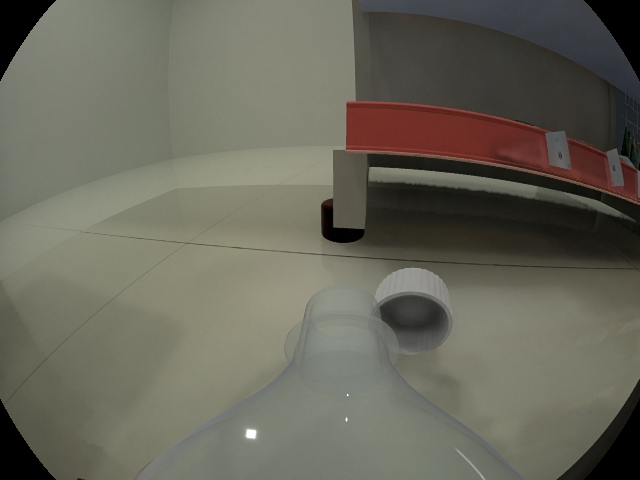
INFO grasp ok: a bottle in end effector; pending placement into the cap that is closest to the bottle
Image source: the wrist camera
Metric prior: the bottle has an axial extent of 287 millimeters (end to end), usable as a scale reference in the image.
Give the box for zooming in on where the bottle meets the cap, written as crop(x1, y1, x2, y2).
crop(150, 120, 510, 480)
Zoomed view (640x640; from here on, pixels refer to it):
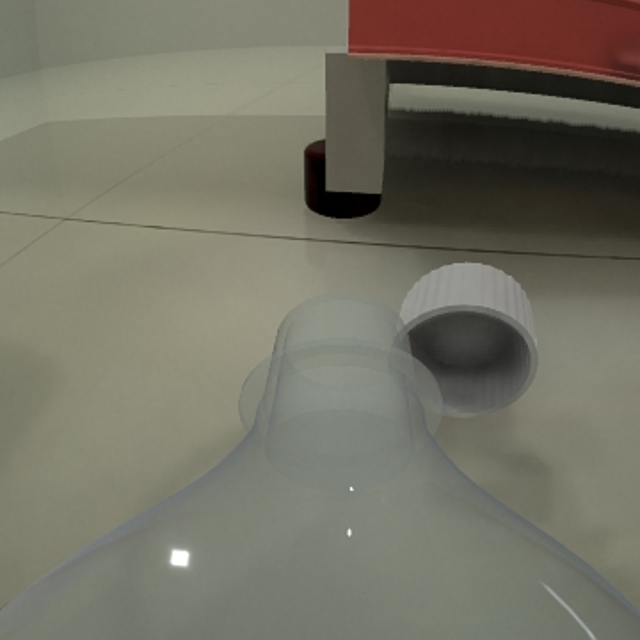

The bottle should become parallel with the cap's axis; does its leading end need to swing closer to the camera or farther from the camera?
Closer

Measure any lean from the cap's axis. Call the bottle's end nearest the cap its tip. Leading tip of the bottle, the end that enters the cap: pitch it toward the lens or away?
Toward the lens

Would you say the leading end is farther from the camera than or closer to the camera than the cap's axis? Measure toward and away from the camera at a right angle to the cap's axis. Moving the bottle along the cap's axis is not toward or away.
Closer

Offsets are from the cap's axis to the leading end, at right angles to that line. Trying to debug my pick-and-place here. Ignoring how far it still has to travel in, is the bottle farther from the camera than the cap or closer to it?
Closer

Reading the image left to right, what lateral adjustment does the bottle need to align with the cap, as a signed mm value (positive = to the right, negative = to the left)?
+23.5 mm

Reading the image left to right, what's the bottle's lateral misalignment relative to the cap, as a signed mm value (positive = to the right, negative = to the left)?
-23.5 mm

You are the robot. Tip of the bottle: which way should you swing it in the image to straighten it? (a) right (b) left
a

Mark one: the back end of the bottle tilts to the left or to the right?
right
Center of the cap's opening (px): (462, 367)
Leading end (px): (342, 347)
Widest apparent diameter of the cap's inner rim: 136 px
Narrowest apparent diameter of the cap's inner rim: 102 px
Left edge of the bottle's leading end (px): (276, 340)
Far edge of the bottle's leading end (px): (336, 391)
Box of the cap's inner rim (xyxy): [394, 311, 530, 412]
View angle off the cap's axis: 43°
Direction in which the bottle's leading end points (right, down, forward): [0.09, -0.40, 0.91]
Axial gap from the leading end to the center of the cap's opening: 4.9 mm
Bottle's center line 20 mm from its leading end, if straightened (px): (306, 426)
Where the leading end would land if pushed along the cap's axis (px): (349, 331)
